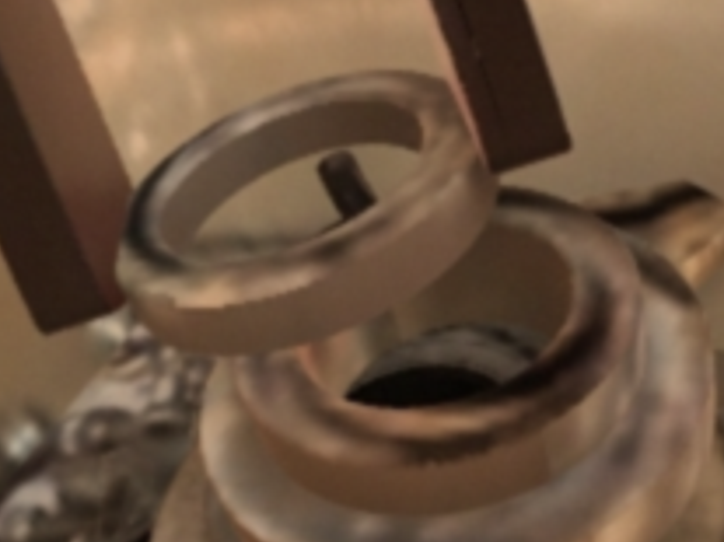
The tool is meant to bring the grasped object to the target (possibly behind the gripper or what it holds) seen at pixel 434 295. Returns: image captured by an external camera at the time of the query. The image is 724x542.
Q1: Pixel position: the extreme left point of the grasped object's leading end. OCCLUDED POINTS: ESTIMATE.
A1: (132, 290)
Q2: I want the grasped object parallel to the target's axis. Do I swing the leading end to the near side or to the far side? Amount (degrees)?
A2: 0°
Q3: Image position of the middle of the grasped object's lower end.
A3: (308, 220)
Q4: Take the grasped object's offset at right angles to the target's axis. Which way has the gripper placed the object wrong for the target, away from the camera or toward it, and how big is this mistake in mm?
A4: Away from the camera, 12.6 mm.
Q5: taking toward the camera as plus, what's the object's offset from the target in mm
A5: -12.6 mm
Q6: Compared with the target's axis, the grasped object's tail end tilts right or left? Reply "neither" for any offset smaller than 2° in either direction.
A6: left
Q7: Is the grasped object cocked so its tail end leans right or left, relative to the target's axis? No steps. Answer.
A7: left
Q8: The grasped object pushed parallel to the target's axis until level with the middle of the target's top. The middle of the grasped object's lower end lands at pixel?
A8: (318, 248)
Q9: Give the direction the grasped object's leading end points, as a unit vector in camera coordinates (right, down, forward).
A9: [0.38, 0.72, 0.58]
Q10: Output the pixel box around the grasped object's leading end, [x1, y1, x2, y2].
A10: [132, 115, 500, 356]
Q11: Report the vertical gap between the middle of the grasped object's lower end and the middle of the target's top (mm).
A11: 3.2 mm
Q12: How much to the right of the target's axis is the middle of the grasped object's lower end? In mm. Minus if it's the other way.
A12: -8.4
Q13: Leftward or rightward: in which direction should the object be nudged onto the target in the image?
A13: Rightward
